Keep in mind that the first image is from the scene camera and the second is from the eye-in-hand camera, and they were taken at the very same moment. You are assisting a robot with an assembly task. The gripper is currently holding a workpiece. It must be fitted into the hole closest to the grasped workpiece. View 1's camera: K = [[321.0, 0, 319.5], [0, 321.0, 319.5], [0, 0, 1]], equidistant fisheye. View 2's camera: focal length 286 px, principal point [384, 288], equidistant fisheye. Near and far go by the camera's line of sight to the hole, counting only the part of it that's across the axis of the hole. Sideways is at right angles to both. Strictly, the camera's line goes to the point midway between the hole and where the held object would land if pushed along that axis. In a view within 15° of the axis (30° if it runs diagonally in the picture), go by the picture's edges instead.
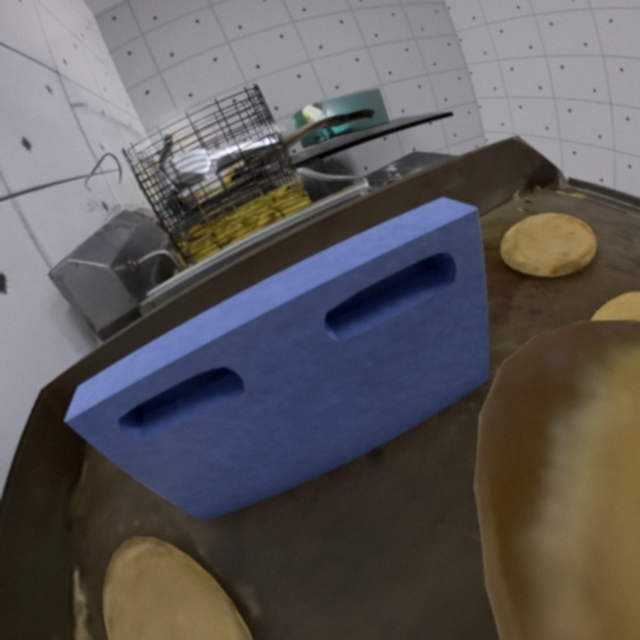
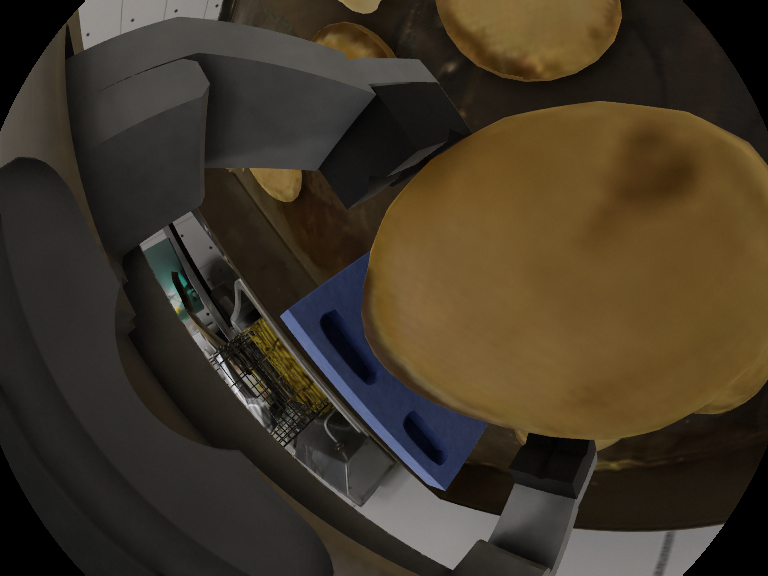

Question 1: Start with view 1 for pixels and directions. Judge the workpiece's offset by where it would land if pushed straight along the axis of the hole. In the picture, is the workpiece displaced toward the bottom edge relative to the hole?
No
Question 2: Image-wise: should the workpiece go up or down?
Down
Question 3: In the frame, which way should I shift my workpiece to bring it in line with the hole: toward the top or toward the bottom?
bottom
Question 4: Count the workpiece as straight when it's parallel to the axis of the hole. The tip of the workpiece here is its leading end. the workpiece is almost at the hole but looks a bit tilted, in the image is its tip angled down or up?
its tip is angled down.
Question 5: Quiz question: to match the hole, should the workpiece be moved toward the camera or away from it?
Away from it
